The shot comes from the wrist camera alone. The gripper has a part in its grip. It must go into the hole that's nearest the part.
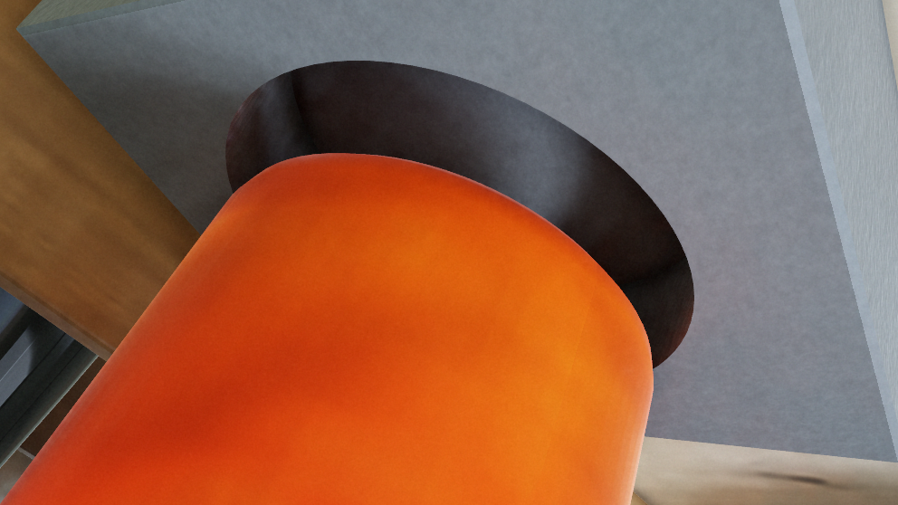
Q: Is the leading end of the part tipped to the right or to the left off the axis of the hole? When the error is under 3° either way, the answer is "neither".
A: neither

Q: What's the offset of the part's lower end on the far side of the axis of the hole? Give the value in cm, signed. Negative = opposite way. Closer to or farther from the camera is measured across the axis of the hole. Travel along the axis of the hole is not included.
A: +0.74

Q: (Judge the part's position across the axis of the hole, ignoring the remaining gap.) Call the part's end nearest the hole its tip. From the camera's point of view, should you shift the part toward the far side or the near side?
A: The near side

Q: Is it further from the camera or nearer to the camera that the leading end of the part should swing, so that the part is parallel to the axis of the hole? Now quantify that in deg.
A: 1° further

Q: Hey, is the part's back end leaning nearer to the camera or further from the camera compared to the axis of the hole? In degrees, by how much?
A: 1° further
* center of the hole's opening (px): [448, 252]
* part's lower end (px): [443, 291]
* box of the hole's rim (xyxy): [225, 61, 693, 390]
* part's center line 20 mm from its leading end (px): [389, 409]
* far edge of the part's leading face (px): [406, 369]
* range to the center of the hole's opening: 13.5 cm
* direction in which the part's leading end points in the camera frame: [0.36, -0.77, 0.53]
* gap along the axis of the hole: 0.17 cm
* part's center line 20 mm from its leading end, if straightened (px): [390, 408]
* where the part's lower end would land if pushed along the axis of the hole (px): [447, 282]
